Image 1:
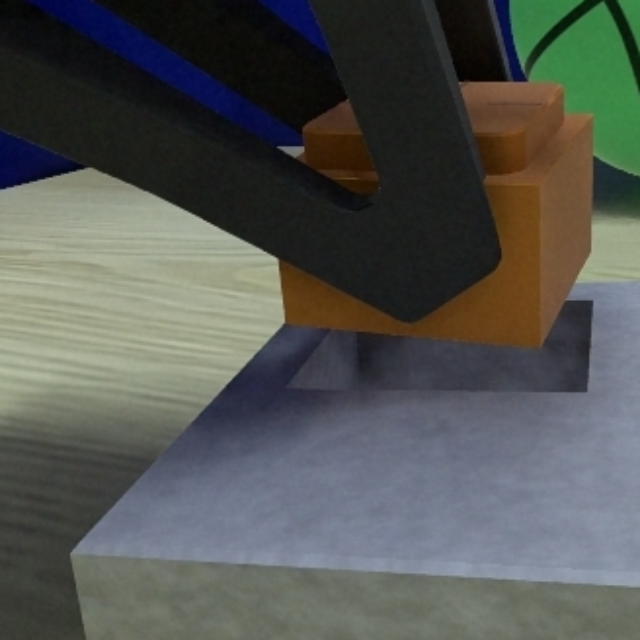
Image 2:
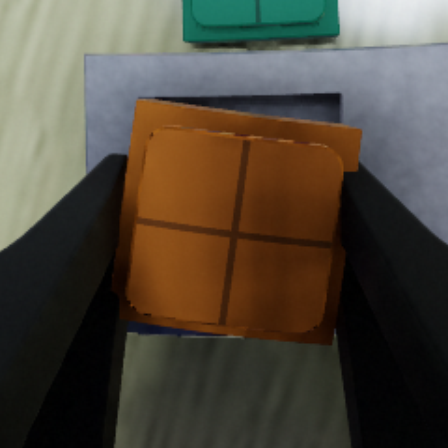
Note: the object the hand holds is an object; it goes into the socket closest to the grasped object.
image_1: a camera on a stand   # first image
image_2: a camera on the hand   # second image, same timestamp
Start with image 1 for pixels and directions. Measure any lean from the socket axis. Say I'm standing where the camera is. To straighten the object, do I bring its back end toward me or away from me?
Away
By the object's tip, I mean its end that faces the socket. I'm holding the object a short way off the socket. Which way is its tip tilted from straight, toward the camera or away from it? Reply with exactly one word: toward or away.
away
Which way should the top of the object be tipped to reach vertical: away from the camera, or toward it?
away
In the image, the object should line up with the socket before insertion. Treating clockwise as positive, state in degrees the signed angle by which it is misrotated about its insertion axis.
+9°
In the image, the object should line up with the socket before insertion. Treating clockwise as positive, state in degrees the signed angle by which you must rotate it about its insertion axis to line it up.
-9°
